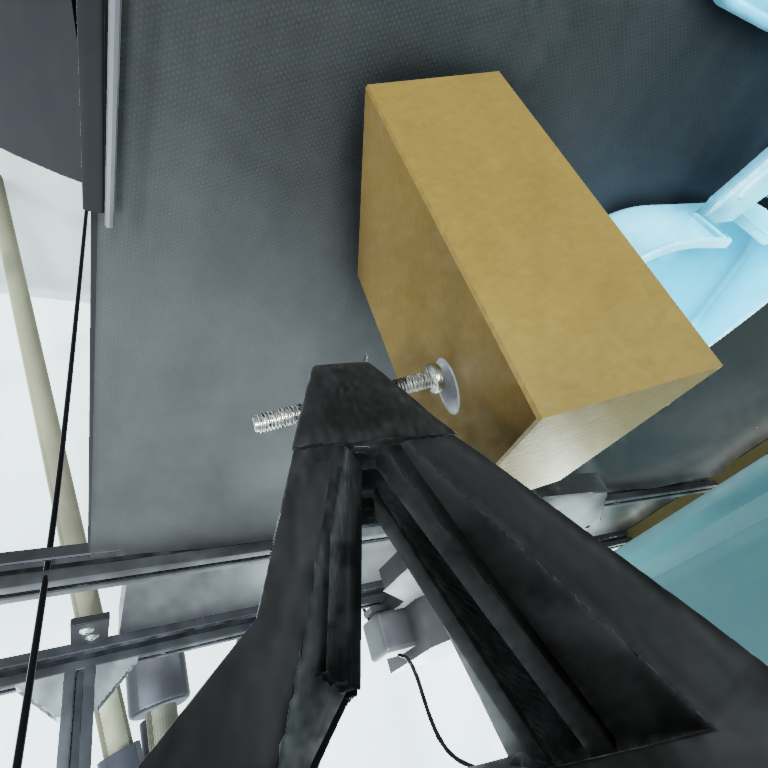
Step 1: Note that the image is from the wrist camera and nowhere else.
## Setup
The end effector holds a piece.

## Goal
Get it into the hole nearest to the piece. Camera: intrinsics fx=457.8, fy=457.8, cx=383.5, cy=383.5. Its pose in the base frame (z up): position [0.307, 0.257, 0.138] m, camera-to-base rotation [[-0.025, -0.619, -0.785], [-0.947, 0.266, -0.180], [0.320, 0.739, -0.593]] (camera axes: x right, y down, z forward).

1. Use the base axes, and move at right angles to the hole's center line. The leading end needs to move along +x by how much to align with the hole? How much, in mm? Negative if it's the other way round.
-6
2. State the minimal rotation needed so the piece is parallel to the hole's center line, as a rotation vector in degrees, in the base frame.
[-3, 0, 4]
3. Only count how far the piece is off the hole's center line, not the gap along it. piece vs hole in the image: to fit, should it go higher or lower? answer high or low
low
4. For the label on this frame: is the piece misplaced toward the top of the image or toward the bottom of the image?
Top
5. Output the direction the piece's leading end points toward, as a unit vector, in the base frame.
[-0.11, -0.99, -0.06]
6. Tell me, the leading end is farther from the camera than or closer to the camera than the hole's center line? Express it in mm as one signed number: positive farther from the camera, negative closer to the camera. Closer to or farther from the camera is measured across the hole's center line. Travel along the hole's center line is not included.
-5
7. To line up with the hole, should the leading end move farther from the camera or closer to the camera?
farther
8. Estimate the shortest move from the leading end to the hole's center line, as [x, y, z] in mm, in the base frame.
[-5.7, 0.3, -0.9]
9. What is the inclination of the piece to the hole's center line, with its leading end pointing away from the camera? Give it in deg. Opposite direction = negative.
5
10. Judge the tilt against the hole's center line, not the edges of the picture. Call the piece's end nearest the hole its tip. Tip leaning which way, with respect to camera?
Away from the camera.
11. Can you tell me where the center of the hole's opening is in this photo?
(446, 386)
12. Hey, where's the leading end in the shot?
(441, 376)
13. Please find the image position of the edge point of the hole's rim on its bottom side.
(453, 409)
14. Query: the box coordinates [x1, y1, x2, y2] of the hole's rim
[437, 363, 457, 409]
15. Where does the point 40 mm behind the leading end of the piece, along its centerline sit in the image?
(266, 421)
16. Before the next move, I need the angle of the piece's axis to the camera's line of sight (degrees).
65°
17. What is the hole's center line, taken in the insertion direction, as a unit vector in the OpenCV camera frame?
[0.95, -0.24, 0.21]
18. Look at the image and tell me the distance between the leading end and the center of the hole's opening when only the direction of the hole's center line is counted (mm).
3 mm
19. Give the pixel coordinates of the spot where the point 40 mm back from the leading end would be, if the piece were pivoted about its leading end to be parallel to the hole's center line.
(266, 420)
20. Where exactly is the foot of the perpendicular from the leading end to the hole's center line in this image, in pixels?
(437, 388)
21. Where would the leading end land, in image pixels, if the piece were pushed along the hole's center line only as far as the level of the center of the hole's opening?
(451, 373)
